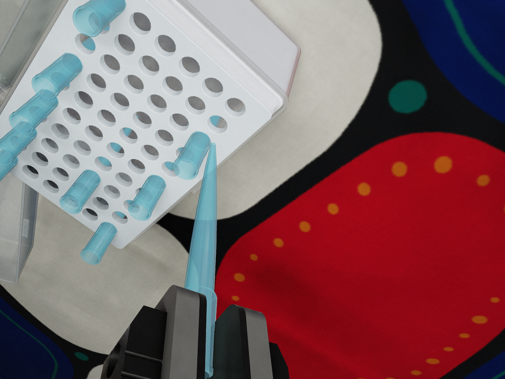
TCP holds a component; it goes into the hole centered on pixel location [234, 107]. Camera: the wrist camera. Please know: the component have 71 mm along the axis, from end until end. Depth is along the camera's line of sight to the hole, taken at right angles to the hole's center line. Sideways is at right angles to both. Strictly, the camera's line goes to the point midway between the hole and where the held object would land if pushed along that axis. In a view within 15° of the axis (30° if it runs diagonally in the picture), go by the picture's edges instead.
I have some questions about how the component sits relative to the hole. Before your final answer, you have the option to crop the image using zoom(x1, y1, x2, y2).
zoom(120, 30, 320, 230)
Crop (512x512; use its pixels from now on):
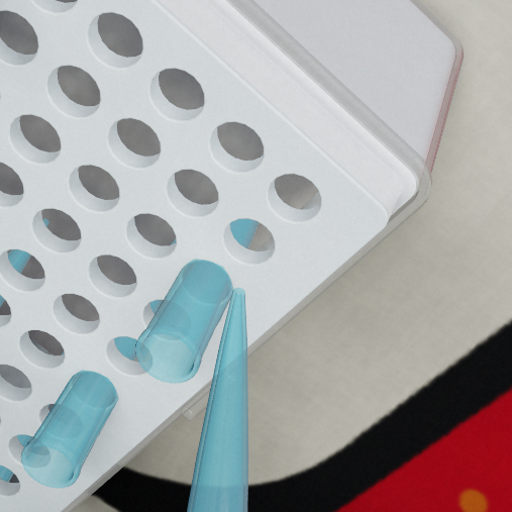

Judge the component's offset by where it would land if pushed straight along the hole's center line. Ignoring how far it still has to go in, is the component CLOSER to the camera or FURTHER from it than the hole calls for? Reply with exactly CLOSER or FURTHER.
CLOSER

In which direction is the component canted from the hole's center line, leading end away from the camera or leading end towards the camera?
towards

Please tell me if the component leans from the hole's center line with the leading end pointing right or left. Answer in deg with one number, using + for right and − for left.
-13.7

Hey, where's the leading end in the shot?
(238, 292)

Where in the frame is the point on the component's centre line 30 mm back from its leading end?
(219, 489)

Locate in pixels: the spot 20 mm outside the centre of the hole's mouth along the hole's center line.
(257, 275)

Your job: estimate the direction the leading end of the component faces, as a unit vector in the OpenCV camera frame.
[0.01, -0.74, 0.67]

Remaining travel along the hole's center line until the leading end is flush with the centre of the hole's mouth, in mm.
31 mm

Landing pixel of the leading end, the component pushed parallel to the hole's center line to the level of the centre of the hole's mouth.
(299, 169)

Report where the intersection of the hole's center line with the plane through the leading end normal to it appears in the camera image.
(233, 324)
